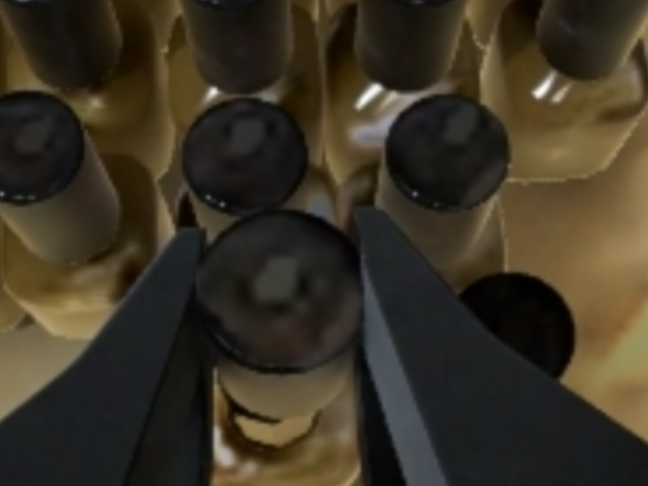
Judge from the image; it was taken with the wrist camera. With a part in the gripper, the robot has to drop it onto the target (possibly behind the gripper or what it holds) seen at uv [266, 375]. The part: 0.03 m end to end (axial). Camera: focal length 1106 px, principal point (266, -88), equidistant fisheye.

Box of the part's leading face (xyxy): [214, 287, 354, 420]

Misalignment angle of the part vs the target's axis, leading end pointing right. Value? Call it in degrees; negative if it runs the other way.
-1

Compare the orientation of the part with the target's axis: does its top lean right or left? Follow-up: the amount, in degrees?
Right, 1 degree

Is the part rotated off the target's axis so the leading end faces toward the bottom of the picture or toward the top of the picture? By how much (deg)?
Down, 1 degree

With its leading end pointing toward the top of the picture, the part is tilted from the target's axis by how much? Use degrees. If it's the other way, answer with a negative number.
-1

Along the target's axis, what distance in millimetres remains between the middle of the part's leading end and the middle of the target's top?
Unclear when looking along the axis: probably 0 to 14 mm. A look from the side would settle it.
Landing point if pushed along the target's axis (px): (284, 358)

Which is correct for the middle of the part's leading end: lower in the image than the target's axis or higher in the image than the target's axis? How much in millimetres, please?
Higher, 2 mm
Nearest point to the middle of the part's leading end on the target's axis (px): (265, 370)
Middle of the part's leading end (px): (284, 353)
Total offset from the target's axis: 3 mm
